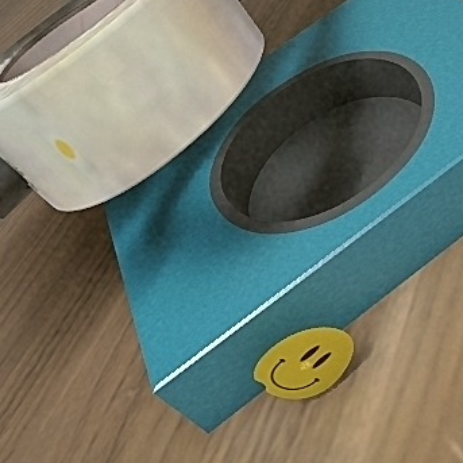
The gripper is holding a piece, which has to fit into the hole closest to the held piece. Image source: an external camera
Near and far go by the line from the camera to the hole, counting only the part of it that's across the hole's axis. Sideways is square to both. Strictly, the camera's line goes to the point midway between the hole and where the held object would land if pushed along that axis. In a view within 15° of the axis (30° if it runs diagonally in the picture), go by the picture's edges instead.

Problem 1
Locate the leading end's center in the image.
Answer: (158, 111)
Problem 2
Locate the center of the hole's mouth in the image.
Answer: (319, 131)
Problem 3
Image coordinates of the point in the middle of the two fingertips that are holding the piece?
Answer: (143, 89)
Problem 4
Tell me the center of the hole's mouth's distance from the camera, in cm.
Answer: 19.2 cm
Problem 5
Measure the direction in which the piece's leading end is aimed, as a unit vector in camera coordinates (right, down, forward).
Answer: [0.49, 0.70, 0.52]
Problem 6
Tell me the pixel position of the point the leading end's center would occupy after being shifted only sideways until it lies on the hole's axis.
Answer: (255, 30)
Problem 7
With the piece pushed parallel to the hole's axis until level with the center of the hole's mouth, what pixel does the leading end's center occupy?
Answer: (237, 207)
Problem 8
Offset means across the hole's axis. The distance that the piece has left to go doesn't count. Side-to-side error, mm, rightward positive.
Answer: -32.7 mm
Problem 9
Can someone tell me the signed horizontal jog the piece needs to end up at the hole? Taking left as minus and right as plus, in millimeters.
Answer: +32.7 mm
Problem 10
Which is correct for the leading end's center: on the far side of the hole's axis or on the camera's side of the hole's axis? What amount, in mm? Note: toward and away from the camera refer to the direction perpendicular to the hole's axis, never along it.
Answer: 7.4 mm to the camera's side
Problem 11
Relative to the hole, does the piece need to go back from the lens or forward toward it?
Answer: Back from the lens, 7.4 mm.
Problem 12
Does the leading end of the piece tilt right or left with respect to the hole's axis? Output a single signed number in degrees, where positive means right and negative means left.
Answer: 3
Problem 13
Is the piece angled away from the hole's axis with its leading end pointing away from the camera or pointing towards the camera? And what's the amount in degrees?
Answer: 7° towards
